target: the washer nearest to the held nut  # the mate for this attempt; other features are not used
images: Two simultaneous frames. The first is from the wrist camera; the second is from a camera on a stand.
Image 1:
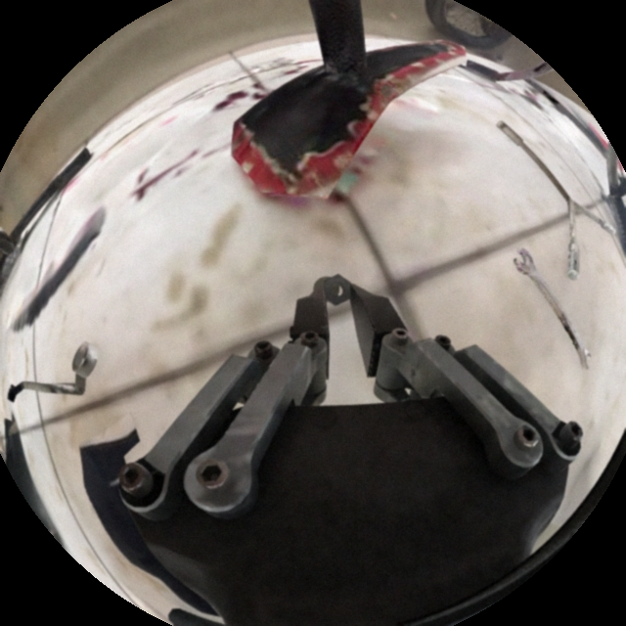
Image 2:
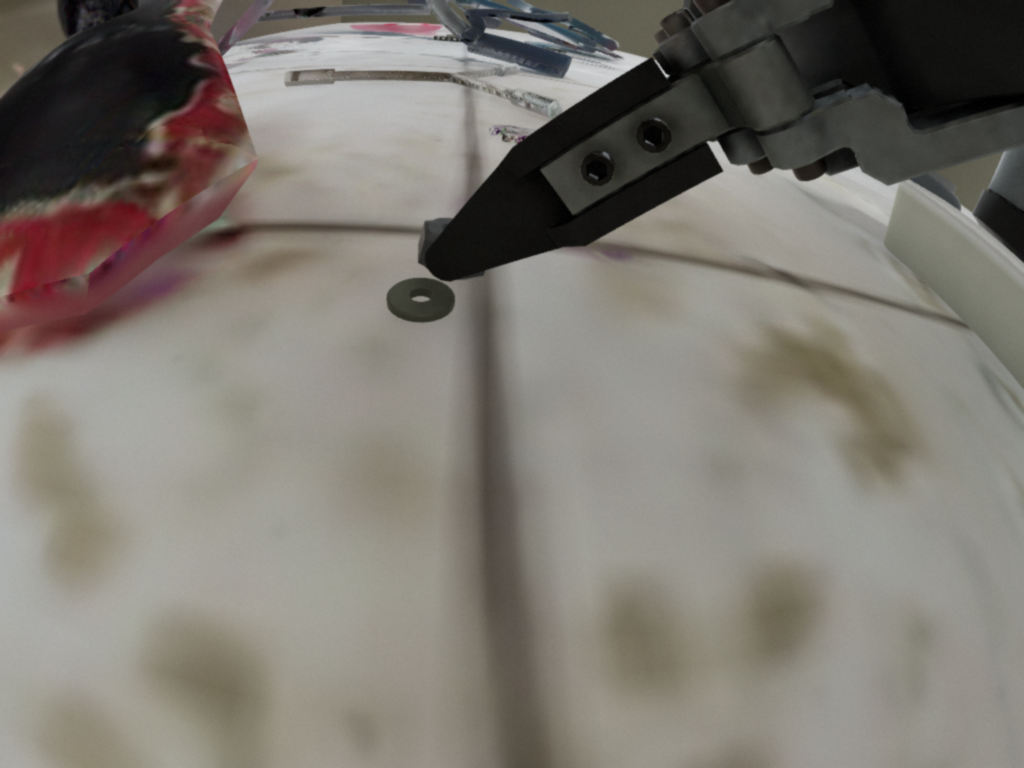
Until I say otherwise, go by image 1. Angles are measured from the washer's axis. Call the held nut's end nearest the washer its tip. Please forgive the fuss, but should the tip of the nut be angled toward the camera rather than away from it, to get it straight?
Yes
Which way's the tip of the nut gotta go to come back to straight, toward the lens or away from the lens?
Toward
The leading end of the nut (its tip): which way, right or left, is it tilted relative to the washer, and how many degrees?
Left, 4°
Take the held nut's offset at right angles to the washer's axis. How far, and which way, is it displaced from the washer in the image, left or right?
5.6 mm right
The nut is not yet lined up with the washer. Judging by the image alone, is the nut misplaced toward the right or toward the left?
Toward the right
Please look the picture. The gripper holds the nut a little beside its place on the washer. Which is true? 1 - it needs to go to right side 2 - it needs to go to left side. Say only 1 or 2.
2
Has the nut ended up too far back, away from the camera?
No
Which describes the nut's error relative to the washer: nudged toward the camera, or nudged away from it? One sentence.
It's nudged toward the camera.
